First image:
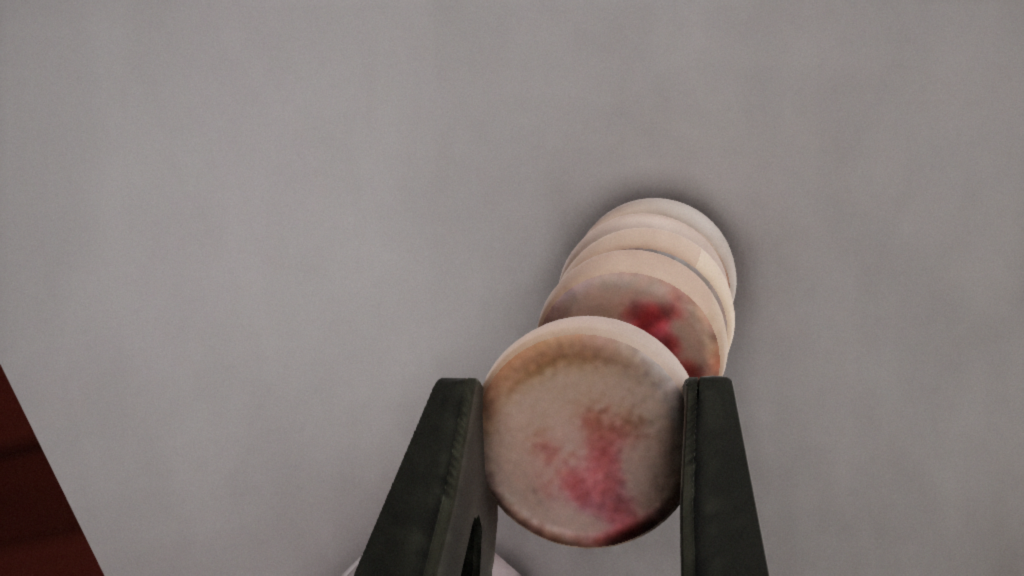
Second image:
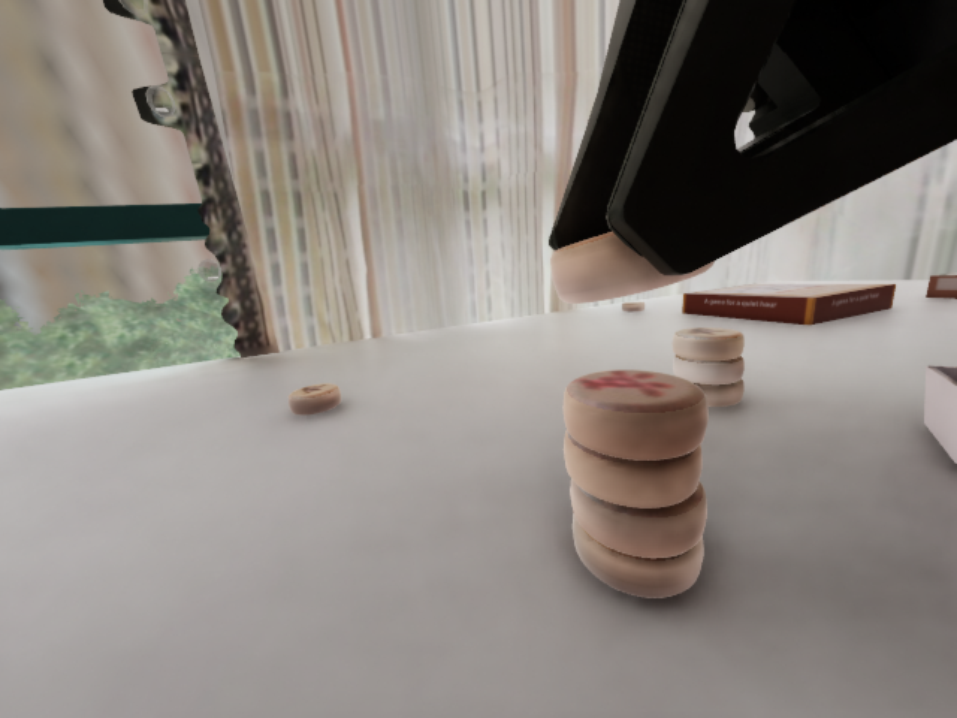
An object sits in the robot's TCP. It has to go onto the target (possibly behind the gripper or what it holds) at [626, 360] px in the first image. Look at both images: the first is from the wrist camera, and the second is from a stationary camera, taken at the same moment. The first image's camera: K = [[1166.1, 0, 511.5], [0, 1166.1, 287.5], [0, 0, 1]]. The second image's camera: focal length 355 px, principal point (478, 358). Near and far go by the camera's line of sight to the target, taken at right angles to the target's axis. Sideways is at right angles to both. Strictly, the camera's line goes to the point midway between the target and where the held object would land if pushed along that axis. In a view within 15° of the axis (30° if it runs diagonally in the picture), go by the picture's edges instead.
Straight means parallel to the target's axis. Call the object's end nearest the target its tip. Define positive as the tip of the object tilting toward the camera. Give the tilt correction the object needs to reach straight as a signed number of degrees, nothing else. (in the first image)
11

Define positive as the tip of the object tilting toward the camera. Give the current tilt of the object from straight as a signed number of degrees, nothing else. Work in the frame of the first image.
-11

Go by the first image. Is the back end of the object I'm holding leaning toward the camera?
Yes.

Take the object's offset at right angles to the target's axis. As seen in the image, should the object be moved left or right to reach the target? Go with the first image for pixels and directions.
Right

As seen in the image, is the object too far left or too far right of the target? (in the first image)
Too far left

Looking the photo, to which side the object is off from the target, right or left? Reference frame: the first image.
Left
